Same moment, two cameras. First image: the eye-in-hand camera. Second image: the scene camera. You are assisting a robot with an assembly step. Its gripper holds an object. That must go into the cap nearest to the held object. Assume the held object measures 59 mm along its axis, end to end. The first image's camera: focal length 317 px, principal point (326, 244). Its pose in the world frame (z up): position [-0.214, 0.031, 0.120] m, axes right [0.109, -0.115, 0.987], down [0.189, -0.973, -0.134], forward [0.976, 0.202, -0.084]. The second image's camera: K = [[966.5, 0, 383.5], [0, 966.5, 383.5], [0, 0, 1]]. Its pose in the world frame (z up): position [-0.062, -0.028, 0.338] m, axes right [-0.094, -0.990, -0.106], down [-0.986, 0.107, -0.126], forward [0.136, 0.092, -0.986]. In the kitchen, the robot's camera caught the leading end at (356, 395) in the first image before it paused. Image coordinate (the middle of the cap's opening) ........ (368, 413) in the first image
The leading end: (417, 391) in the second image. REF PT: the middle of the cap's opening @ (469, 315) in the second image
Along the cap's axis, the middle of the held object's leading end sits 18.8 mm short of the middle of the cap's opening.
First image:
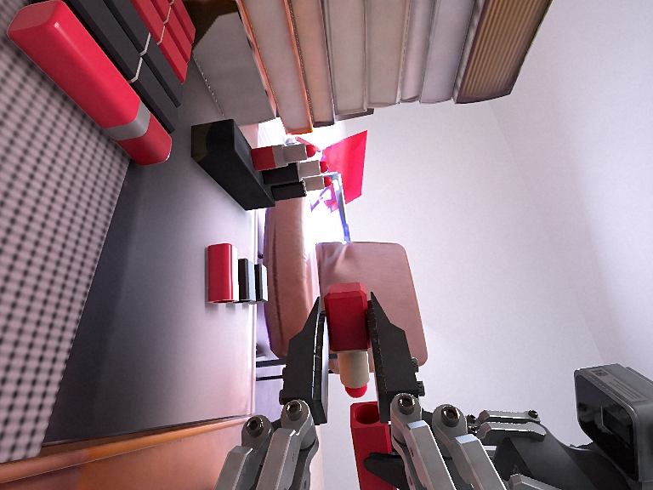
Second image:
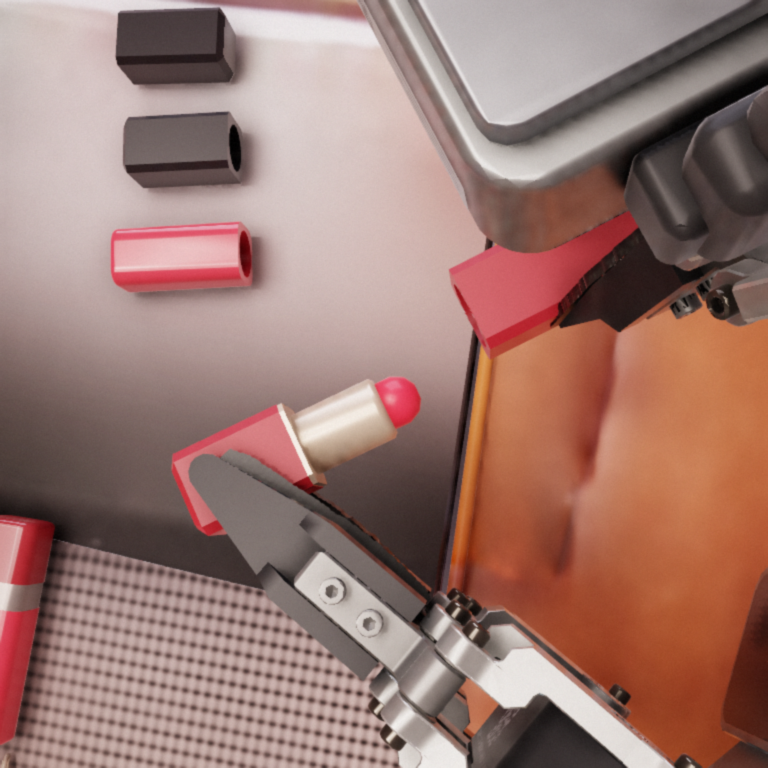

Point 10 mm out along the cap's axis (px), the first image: (365, 397)
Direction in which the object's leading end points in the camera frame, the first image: [0.12, 0.98, 0.14]
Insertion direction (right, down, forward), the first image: [0.15, 0.98, 0.16]
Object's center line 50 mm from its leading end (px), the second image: (227, 482)
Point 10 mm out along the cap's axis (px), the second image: (431, 335)
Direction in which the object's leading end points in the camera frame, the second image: [0.90, -0.43, -0.01]
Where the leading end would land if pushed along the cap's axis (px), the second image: (488, 355)
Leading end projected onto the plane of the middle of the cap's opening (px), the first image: (361, 426)
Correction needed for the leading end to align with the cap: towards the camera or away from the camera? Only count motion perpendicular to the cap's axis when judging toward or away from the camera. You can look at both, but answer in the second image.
Towards
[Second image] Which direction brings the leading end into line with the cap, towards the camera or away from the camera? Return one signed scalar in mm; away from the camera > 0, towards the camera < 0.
-3
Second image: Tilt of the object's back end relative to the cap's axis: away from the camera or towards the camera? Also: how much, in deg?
Towards, 2°
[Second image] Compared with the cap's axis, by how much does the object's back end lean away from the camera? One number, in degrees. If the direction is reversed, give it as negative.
-2
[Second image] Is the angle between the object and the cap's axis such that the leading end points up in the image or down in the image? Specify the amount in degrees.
Down, 1°
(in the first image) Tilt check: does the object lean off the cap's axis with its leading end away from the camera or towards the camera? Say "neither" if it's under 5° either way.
neither
